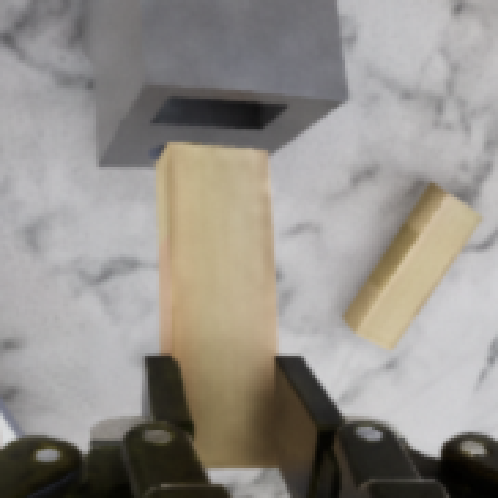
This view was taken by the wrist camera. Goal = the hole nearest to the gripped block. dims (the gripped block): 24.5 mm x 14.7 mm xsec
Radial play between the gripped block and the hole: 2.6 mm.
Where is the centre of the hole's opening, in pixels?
(218, 114)

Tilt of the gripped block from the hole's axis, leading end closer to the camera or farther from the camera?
farther

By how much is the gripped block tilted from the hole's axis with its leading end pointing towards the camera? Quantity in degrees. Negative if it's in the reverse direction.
-6

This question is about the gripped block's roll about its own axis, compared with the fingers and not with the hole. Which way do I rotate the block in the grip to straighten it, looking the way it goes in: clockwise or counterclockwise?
counterclockwise

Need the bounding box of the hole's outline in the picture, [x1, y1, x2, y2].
[150, 96, 290, 130]

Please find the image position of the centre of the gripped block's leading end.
(211, 156)

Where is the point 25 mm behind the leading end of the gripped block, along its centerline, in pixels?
(215, 255)

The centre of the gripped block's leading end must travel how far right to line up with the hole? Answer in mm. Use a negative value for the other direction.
+2.5

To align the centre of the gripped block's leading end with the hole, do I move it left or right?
right

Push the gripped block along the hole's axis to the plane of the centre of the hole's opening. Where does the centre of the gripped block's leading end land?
(208, 114)

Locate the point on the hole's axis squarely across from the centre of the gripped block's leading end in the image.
(221, 156)

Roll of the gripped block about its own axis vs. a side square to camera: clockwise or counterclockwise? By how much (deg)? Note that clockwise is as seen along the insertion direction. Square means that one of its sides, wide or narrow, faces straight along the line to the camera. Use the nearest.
17° clockwise

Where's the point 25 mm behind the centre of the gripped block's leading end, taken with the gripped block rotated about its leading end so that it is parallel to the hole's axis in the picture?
(216, 257)
